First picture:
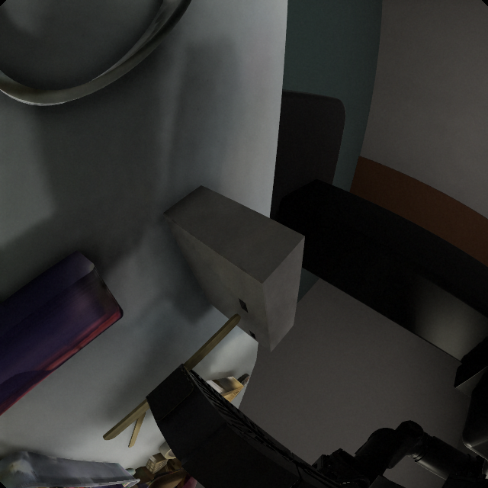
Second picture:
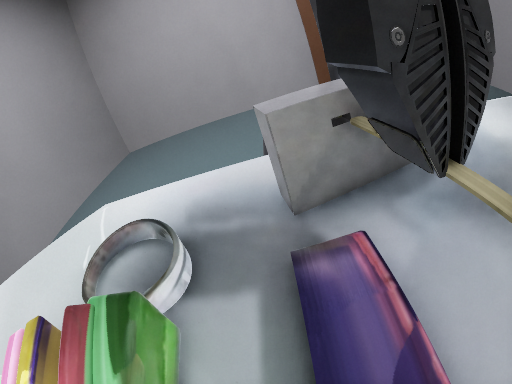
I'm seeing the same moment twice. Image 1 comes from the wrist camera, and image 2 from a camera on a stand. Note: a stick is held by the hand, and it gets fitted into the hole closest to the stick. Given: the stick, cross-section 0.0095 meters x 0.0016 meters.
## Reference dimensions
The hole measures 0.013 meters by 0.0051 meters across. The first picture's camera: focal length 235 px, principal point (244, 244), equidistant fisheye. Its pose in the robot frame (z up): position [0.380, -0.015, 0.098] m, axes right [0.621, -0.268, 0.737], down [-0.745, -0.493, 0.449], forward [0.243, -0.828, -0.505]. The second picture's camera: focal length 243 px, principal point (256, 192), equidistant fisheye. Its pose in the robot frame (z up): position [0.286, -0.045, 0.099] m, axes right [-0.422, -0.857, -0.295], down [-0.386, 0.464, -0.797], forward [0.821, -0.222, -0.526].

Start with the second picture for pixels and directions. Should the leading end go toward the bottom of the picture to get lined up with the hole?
Yes
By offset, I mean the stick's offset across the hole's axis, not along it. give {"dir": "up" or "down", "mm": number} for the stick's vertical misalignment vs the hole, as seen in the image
{"dir": "up", "mm": 3.4}
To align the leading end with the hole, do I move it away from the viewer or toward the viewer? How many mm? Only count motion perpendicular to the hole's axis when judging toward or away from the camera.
4.6 mm toward
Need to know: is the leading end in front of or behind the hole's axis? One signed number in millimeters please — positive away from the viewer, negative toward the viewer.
+4.6
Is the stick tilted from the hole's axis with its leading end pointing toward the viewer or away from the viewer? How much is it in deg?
1° toward
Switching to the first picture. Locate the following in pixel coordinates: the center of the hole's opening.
(243, 305)
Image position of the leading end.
(239, 315)
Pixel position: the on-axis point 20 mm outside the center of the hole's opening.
(217, 332)
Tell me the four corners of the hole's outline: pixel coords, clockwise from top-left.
(238, 297), (245, 303), (248, 313), (241, 307)
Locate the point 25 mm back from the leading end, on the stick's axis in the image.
(207, 347)
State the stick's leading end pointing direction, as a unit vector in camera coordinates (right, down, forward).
[0.67, -0.62, 0.41]
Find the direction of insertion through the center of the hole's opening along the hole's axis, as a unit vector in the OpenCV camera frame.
[0.66, -0.62, 0.42]
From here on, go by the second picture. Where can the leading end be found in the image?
(354, 118)
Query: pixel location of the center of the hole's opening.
(341, 119)
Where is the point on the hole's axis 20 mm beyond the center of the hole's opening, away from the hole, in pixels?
(362, 129)
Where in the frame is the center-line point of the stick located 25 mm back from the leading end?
(382, 131)
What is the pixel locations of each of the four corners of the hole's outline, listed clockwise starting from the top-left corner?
(331, 118), (350, 112), (351, 120), (332, 127)
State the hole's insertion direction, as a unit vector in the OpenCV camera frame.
[-0.23, -0.48, 0.85]
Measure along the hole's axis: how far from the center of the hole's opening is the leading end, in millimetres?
4.4 mm
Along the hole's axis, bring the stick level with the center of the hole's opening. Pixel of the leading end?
(349, 117)
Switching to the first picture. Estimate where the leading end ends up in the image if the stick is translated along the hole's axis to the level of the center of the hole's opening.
(244, 309)
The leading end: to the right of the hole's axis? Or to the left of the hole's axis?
Right
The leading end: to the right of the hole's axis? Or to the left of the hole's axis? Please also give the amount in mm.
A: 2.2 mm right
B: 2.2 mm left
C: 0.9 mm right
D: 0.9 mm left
A
